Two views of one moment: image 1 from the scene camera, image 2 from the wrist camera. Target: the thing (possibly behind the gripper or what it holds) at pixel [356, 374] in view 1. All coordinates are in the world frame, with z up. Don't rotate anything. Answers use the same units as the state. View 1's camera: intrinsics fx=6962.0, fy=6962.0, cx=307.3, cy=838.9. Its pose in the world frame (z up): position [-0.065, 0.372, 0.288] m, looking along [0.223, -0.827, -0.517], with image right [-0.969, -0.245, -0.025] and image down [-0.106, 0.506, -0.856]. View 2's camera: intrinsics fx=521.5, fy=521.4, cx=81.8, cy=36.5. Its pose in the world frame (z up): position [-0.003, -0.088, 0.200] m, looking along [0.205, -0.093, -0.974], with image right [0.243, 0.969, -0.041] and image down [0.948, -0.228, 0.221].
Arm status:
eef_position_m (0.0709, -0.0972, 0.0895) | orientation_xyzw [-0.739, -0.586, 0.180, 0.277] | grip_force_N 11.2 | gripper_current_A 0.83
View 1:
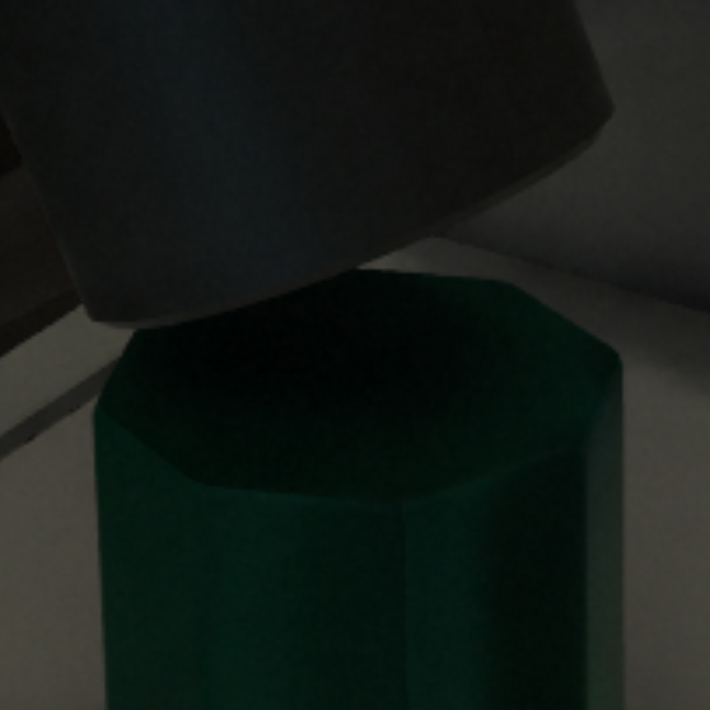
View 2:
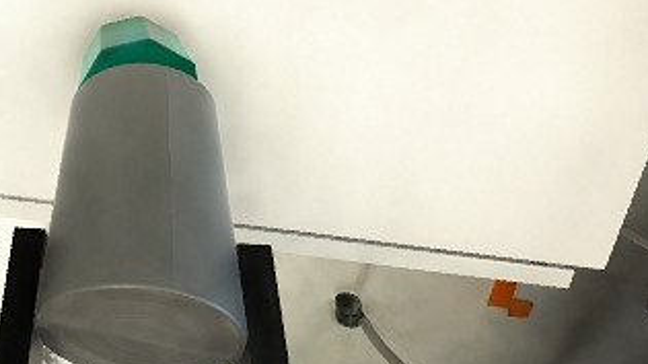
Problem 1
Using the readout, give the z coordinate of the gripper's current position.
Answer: 0.0895
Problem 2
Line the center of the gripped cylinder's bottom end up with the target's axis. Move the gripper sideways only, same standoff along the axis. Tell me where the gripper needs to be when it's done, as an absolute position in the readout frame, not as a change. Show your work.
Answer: Now at (0.0709, -0.0972, 0.0895)
Move by (0.0001, 0.0002, 0.0000)
x: 0.0709 + 0.0001 = 0.0710
y: -0.0972 + 0.0002 = -0.0970
z: 0.0895 + 0.0000 = 0.0895
So: (0.0710, -0.0970, 0.0895)
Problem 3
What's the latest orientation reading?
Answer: [-0.739, -0.586, 0.180, 0.277]
